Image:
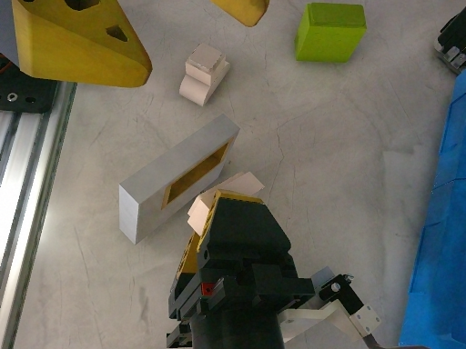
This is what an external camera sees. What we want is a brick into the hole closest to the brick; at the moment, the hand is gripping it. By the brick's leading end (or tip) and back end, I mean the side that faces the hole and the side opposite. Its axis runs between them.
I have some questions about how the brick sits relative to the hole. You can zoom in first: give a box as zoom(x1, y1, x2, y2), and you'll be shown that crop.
zoom(150, 110, 280, 240)
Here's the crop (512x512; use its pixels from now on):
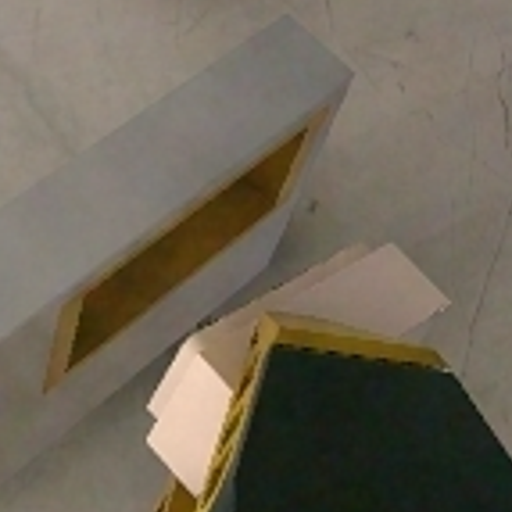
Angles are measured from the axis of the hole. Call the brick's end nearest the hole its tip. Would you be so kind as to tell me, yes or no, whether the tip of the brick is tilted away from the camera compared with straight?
Yes
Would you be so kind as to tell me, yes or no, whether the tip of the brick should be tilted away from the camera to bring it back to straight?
No
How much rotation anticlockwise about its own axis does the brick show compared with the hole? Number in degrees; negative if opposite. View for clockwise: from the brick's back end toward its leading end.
-14.2
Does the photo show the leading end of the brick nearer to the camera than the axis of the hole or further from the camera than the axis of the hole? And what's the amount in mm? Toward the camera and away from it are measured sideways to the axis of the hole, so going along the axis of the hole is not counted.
Can't tell exactly from this view: somewhere between 2.0 mm nearer and 11.0 mm further. A closer look or another angle would help.
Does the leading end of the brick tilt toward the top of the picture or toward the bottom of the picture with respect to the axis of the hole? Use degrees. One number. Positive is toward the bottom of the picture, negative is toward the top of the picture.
-3.3
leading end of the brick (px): (258, 321)
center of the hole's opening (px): (189, 247)
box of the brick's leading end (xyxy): [142, 236, 366, 412]
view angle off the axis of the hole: 75.2 degrees
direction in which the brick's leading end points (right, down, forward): [-0.67, -0.70, 0.25]
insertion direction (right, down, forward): [-0.72, -0.67, 0.18]
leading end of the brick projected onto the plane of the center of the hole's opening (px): (190, 255)
